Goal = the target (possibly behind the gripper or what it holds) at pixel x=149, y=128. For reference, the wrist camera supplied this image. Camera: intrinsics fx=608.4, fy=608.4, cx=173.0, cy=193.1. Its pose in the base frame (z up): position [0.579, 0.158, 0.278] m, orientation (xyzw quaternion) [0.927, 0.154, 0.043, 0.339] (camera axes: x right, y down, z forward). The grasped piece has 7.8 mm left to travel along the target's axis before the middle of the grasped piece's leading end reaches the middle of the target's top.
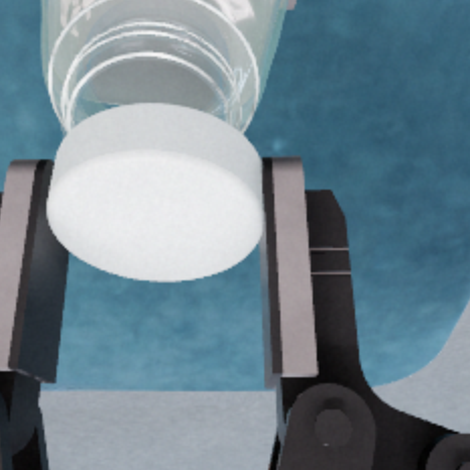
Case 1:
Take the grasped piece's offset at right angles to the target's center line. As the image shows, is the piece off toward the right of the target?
Yes
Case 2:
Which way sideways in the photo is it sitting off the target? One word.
right
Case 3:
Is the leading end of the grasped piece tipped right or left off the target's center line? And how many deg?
Right, 0.6 degrees
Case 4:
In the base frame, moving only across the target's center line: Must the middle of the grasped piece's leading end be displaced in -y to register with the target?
No
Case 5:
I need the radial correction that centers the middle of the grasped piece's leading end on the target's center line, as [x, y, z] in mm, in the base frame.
[-3.9, 5.0, 0.0]
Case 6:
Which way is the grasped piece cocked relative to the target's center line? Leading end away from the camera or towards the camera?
Towards
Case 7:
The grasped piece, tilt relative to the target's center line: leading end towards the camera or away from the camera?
Towards
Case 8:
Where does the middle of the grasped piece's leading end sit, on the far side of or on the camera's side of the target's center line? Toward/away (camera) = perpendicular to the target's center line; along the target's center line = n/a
Far side
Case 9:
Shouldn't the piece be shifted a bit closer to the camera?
Yes
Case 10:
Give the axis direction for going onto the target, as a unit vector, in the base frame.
[0.00, 0.00, -1.00]
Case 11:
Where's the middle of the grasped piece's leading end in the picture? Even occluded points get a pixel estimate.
(159, 178)
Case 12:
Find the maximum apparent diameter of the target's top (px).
167 px
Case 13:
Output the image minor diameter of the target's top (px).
139 px
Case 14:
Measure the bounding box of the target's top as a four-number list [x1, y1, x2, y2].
[66, 53, 233, 192]
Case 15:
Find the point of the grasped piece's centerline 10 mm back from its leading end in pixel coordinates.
(155, 221)
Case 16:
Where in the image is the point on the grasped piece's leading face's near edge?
(166, 103)
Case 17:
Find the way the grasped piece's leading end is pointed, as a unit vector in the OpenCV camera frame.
[0.05, -0.79, 0.62]
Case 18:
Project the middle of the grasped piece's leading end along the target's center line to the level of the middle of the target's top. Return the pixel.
(160, 154)
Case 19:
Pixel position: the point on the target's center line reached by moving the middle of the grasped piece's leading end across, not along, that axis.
(147, 152)
